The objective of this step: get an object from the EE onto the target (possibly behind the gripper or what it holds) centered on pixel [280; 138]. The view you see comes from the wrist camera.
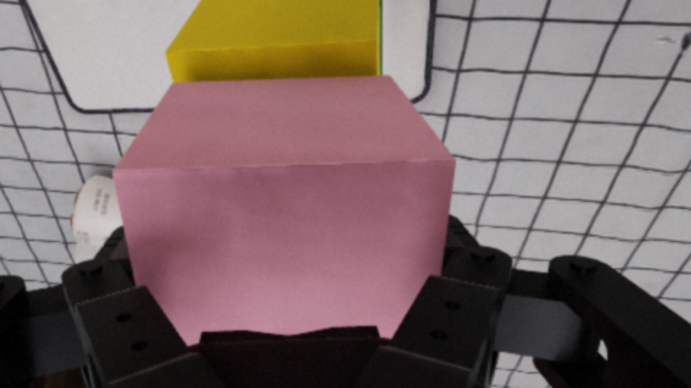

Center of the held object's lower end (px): (284, 178)

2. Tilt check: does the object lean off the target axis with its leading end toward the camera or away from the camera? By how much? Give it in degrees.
Away, 15.8°

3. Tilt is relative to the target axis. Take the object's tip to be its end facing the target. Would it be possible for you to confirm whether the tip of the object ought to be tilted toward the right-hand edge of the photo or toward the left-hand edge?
It ought to be tilted toward the right-hand edge.

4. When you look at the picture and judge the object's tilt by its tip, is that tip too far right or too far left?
The tip is too far left.
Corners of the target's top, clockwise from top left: (162, 51), (378, 39), (379, 211), (209, 210)
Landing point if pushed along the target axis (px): (291, 151)
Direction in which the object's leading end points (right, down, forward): [-0.02, -0.47, 0.88]

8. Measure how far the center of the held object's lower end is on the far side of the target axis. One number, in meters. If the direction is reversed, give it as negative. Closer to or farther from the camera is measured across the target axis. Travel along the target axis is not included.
+0.0047

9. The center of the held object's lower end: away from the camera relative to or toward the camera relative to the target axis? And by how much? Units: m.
Away, 0.0047 m

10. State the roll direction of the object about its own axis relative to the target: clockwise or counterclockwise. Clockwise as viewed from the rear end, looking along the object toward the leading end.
Clockwise

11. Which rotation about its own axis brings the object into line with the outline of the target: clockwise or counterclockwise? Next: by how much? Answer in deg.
Counterclockwise, 4.3°
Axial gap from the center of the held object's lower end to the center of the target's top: 0.0160 m

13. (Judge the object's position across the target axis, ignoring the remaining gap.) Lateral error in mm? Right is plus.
4.9 mm

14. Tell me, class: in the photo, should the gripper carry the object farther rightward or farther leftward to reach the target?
It should carry it farther leftward.
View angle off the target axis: 35.5°
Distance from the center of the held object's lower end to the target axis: 0.0068 m
